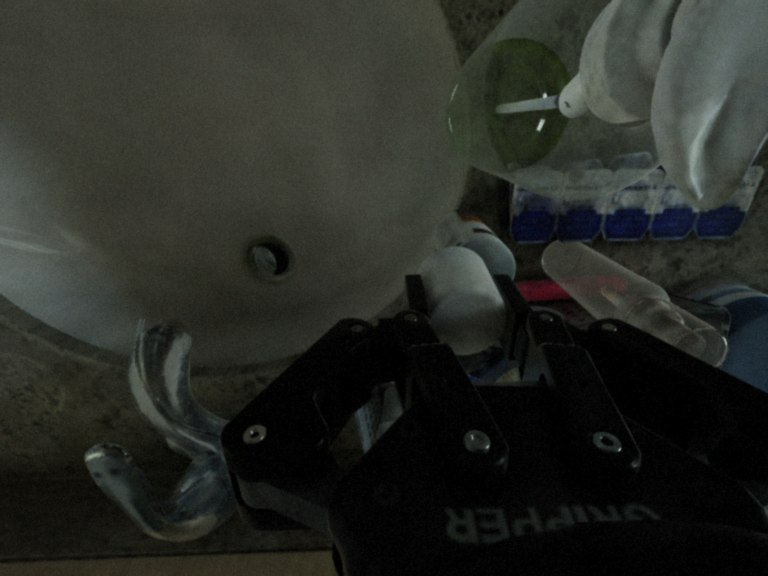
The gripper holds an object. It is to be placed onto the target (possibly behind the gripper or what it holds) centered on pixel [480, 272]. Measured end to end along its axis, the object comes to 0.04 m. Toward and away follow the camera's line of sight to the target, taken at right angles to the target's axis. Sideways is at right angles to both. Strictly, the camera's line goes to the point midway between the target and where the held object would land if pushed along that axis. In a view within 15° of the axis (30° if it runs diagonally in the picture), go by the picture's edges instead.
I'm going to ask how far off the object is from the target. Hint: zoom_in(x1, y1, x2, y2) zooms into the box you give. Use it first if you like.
zoom_in(360, 140, 600, 380)
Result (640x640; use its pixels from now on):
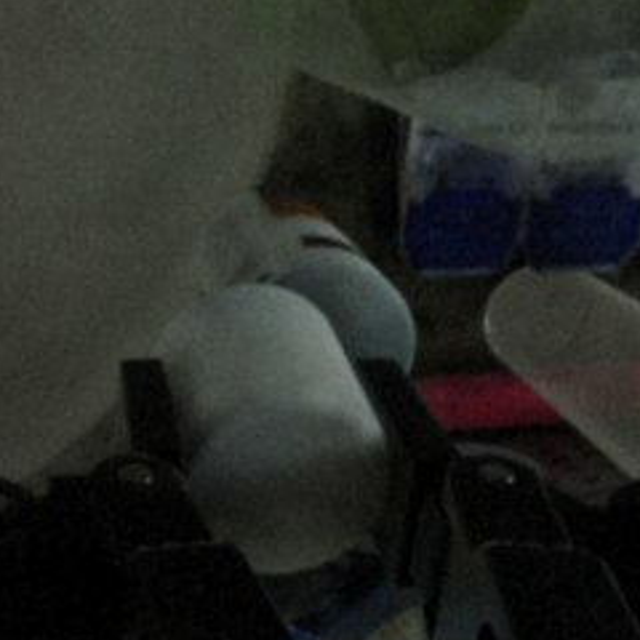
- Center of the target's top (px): [321, 353]
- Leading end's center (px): [243, 369]
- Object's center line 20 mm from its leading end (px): [260, 423]
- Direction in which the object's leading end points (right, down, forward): [0.02, -0.48, 0.88]
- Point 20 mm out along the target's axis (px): [345, 394]
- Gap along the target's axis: 4 mm
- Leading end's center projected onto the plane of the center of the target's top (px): [240, 361]
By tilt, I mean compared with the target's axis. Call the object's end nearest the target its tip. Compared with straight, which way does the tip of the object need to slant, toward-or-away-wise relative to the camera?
Away from the camera
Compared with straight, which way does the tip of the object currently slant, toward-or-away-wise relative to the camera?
Toward the camera
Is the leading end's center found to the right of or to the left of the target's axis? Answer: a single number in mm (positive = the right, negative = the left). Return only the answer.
-14
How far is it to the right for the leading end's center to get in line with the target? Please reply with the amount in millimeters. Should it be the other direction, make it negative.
14
